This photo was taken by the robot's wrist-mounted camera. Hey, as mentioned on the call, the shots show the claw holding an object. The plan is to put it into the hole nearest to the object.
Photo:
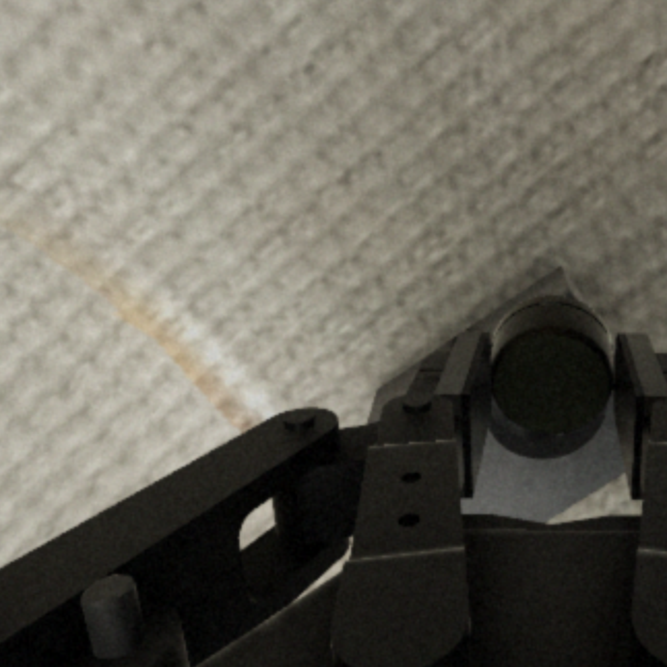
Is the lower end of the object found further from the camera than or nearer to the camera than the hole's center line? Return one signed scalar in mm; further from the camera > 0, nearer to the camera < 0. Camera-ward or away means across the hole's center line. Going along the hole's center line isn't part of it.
-21.6

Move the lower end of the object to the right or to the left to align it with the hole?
Left

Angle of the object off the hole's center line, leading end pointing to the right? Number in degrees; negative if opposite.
8

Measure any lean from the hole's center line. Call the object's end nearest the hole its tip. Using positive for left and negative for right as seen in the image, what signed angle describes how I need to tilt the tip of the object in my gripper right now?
8°

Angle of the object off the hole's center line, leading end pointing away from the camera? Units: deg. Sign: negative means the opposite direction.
-4

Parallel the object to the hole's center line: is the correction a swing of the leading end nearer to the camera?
No
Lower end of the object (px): (552, 348)
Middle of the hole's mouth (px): (546, 405)
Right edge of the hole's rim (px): (606, 392)
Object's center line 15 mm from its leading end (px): (551, 378)
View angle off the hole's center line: 29°
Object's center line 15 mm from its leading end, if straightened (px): (558, 373)
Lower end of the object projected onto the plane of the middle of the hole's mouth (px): (548, 334)
